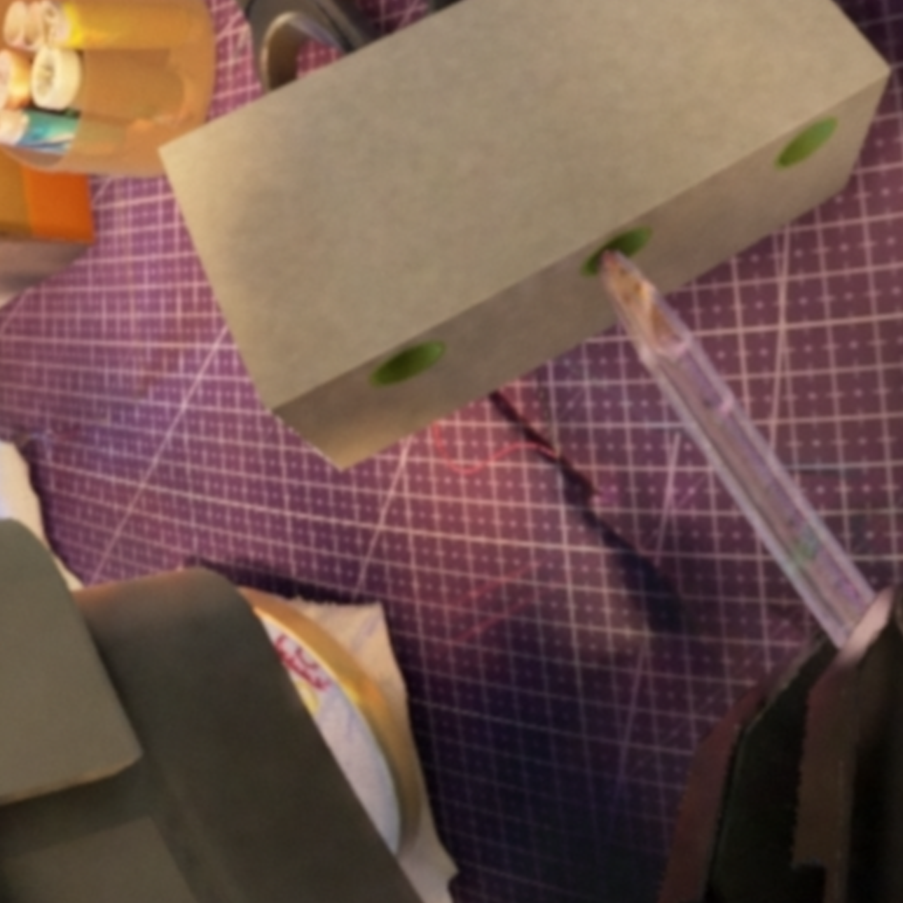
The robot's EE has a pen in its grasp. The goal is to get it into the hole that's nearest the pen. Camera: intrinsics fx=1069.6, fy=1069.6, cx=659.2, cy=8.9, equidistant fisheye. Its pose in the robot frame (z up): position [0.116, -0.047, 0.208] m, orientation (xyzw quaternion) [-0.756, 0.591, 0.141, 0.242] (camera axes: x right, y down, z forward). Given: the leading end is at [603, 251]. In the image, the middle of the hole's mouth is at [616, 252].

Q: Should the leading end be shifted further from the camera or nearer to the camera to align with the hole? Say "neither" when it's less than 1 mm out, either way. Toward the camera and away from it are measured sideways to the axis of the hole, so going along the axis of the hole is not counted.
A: further

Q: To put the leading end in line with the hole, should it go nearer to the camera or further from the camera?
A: further

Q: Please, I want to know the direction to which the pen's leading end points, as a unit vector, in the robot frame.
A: [0.57, 0.82, 0.01]

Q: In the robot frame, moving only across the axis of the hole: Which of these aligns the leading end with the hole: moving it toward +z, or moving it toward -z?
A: -z

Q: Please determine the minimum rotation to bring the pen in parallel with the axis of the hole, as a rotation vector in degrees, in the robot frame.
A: [0, 0, 0]

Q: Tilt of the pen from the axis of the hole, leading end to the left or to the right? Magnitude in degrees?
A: 0 degrees

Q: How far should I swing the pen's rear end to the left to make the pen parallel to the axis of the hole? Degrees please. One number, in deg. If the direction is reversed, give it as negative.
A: 0

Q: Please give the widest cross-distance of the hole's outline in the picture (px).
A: 71

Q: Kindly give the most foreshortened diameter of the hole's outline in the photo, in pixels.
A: 24

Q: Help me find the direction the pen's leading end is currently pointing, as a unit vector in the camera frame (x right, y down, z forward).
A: [-0.53, -0.70, 0.47]

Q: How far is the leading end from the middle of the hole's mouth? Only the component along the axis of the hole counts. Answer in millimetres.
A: 2.3 mm

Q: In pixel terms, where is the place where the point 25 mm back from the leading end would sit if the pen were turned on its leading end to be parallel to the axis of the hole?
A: [693, 386]

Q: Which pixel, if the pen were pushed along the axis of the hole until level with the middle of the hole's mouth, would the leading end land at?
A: [595, 239]
